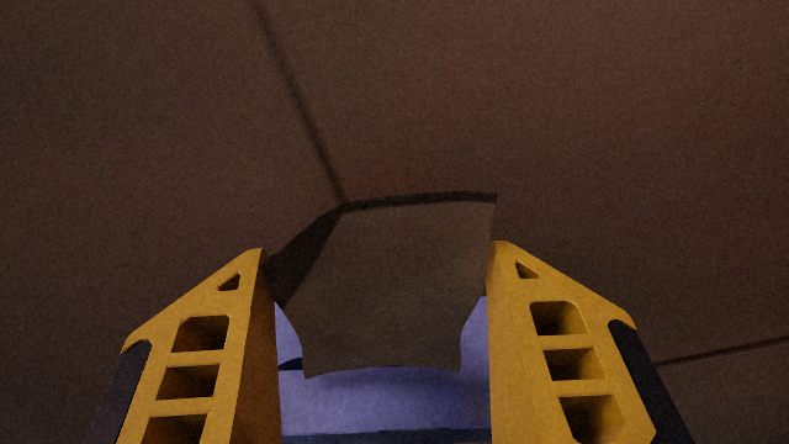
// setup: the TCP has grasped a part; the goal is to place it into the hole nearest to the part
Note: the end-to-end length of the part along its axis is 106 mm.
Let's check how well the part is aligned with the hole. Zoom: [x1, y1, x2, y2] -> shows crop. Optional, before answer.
[160, 54, 550, 444]
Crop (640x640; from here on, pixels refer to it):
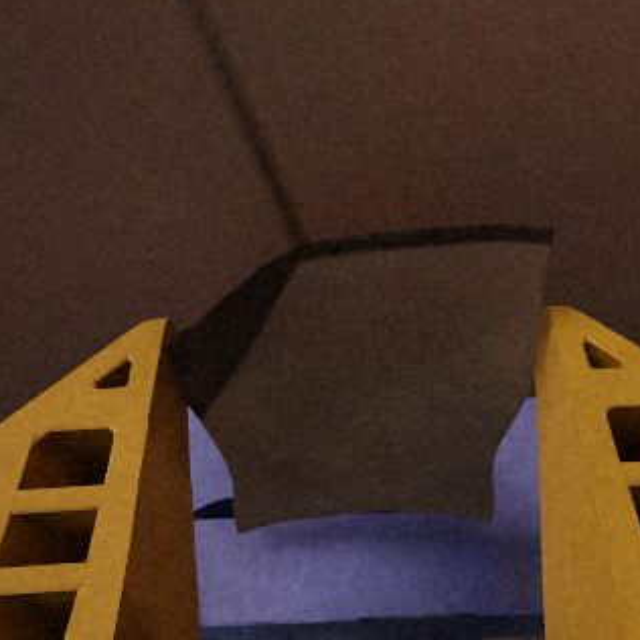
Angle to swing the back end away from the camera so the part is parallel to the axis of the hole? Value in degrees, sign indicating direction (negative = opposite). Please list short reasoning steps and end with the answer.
If it were straight, the part would be seen about 20° from end-on
It's seen about 20° from end-on
Its back end leans 20 - 20 = 0°
=> 0
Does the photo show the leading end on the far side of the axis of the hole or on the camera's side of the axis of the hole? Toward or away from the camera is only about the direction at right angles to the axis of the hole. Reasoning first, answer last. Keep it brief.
Leading end at (364, 519), hole at (320, 501)
Gap along the axis ≈ 5.5 mm
Pushed straight in, it lands at (364, 527)
Its miss has a component of 26.3 px towards the camera
Scale that way ≈ 4.18 px/mm
Offset = 26.3 / 4.18 = 6.3 mm
=> Camera's side
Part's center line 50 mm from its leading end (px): (367, 422)
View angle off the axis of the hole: 21°
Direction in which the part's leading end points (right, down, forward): [-0.03, 0.57, 0.82]
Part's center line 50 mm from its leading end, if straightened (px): (371, 421)
